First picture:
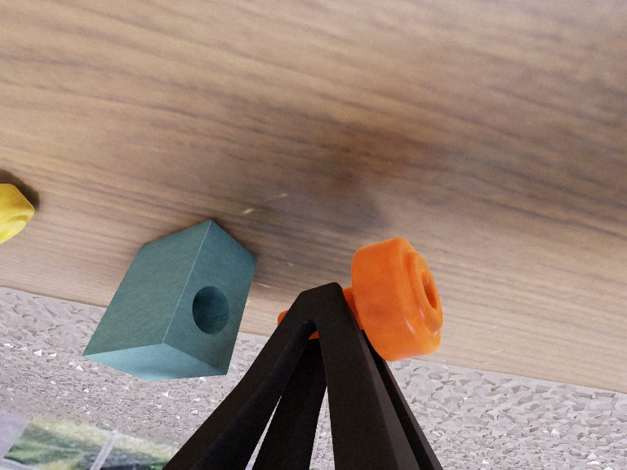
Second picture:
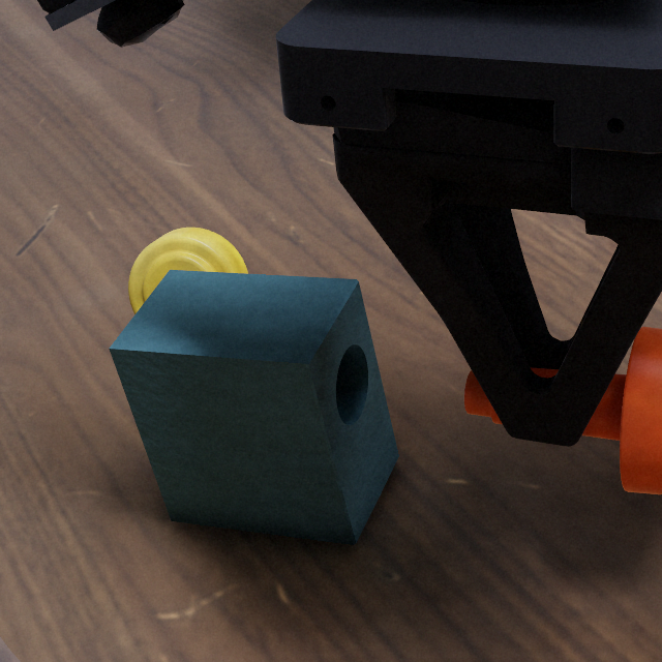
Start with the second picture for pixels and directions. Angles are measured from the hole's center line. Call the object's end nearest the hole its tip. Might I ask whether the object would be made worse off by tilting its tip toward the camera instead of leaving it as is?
Yes
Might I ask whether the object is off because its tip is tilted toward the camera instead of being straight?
Yes
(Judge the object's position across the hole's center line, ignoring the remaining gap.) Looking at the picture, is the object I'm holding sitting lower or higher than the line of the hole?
higher
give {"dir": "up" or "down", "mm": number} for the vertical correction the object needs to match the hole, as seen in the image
{"dir": "down", "mm": 0.7}
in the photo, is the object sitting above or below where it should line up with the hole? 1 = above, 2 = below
1
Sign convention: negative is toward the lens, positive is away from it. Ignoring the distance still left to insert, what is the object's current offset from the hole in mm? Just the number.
-10.4
